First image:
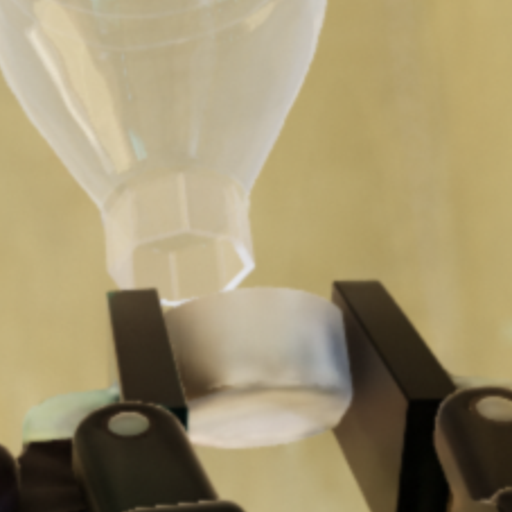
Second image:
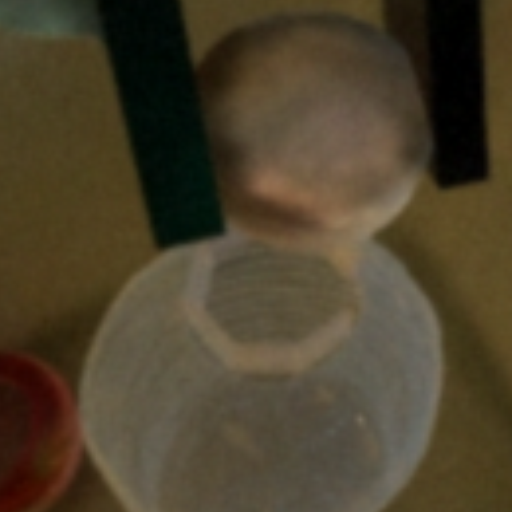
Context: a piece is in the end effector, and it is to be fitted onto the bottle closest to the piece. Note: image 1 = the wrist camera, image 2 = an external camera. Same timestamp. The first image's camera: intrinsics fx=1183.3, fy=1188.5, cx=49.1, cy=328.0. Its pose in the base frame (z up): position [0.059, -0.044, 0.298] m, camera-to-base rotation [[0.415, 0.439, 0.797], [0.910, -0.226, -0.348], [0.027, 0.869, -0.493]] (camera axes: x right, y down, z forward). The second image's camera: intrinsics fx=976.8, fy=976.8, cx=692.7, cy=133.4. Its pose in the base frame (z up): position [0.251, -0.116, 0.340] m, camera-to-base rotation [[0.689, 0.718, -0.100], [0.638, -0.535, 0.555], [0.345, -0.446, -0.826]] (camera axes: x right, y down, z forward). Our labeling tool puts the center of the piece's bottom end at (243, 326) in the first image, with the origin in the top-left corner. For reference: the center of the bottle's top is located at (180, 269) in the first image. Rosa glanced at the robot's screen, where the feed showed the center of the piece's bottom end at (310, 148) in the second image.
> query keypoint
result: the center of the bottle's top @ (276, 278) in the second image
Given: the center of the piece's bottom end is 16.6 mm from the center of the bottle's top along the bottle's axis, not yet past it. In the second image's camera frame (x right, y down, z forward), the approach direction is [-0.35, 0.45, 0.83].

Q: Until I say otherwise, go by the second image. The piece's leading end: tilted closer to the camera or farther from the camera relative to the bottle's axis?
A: farther
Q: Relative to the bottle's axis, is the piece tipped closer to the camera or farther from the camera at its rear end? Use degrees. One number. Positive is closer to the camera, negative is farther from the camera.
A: 6
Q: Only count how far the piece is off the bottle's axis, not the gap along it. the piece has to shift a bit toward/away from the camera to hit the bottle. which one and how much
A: toward, 12 mm
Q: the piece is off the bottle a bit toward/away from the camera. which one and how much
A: away, 12 mm
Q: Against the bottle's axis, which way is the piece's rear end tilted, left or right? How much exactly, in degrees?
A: right, 2 degrees
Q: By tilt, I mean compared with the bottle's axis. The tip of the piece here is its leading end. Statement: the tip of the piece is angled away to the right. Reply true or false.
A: false
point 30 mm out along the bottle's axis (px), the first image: (197, 444)
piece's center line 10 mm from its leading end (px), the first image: (250, 392)
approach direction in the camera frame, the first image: [-0.03, -0.87, 0.49]
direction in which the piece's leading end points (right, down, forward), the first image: [-0.03, -0.92, 0.40]
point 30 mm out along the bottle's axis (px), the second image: (274, 192)
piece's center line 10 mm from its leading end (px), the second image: (314, 121)
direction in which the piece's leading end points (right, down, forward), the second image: [-0.39, 0.35, 0.85]
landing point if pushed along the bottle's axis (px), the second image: (307, 198)
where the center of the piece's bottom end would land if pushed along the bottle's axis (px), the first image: (231, 229)
